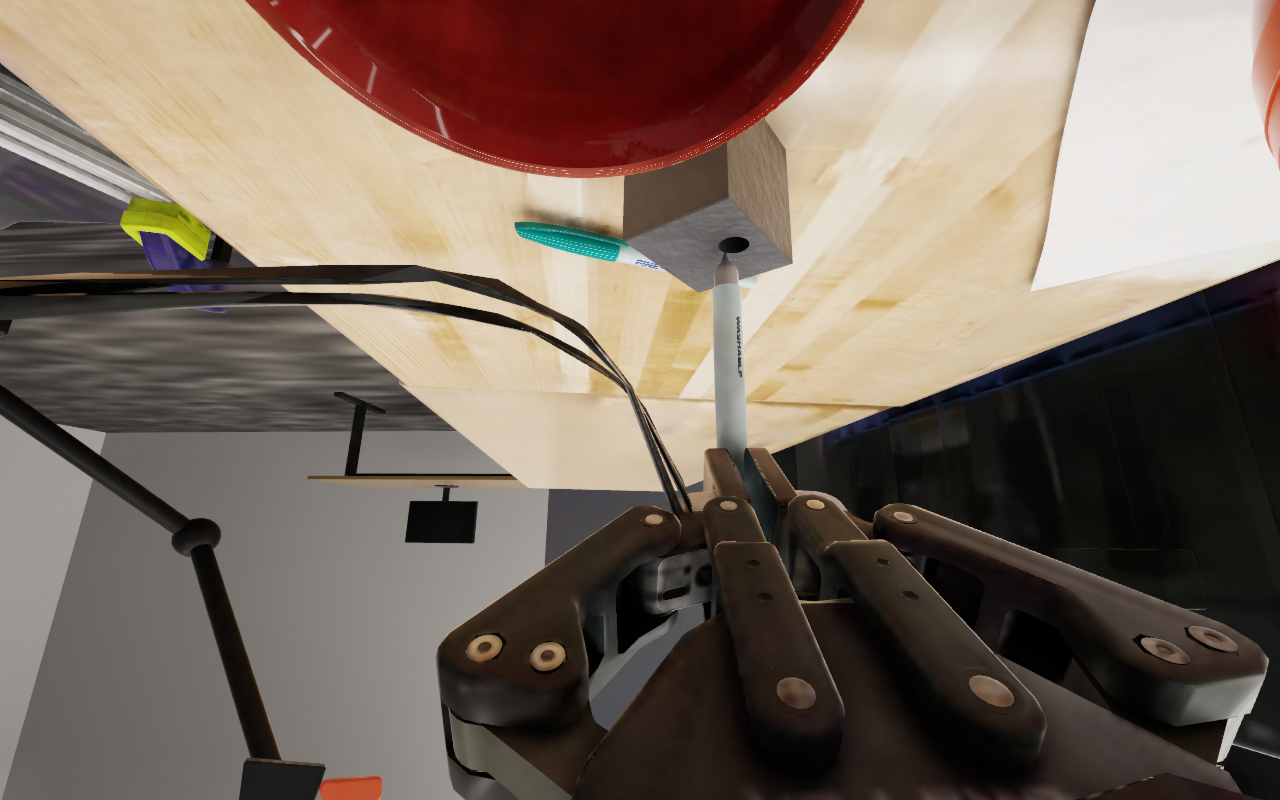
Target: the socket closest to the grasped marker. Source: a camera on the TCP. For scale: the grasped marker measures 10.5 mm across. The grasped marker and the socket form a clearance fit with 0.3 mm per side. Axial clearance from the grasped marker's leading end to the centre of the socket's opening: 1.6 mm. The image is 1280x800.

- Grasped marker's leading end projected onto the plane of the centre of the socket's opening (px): (725, 248)
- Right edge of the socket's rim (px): (749, 244)
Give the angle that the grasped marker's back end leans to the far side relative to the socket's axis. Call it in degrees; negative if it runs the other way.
0.7
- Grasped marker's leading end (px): (725, 252)
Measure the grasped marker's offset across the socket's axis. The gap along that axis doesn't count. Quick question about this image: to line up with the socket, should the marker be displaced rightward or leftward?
It should be displaced rightward.
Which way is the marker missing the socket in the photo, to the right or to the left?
It's missing it to the left.
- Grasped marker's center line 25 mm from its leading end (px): (727, 316)
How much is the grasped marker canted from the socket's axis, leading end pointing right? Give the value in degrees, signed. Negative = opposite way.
-0.4
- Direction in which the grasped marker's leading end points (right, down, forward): [0.01, -0.97, 0.23]
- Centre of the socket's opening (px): (733, 245)
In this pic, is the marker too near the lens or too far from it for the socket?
Too far
